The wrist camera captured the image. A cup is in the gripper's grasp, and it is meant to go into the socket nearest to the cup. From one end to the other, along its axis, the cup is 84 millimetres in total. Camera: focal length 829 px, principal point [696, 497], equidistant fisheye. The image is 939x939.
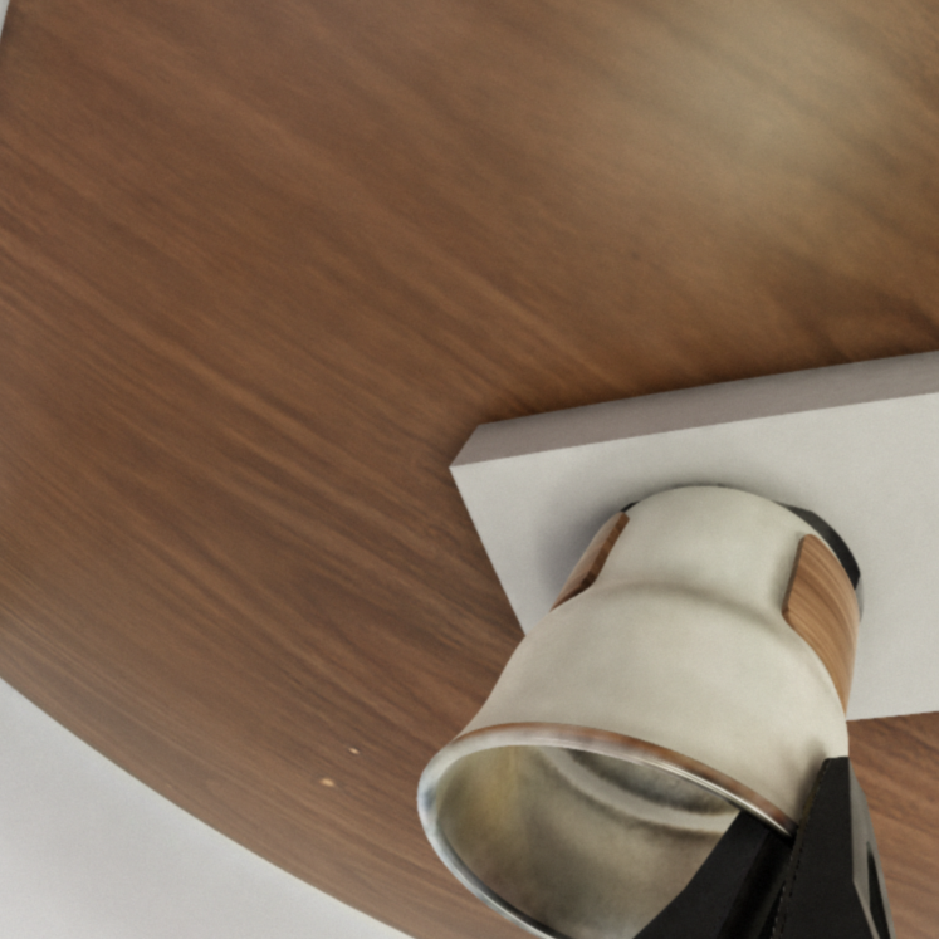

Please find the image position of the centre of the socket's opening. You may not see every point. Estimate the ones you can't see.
[722, 601]
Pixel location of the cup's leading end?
[722, 596]
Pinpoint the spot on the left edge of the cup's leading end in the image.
[598, 566]
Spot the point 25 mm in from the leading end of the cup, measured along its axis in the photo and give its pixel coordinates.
[697, 664]
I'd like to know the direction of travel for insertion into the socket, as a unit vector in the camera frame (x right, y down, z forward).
[0.13, -0.55, 0.82]
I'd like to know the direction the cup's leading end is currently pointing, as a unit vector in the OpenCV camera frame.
[0.24, -0.52, 0.82]
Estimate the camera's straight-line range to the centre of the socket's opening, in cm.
21.1 cm
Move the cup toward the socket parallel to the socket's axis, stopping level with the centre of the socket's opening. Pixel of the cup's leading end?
[723, 586]
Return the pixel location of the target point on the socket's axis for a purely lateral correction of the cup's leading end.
[720, 610]
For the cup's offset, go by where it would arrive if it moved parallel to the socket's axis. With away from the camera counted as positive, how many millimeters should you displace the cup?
5 mm
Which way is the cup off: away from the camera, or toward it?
toward
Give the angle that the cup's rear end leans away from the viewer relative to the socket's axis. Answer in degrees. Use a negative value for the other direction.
-1
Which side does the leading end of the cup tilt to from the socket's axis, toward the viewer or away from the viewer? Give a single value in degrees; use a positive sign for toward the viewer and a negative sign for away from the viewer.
-1
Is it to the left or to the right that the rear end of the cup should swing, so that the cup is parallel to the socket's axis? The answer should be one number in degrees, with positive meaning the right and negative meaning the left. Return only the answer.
7
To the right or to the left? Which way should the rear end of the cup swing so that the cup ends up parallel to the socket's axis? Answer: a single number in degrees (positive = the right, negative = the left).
7
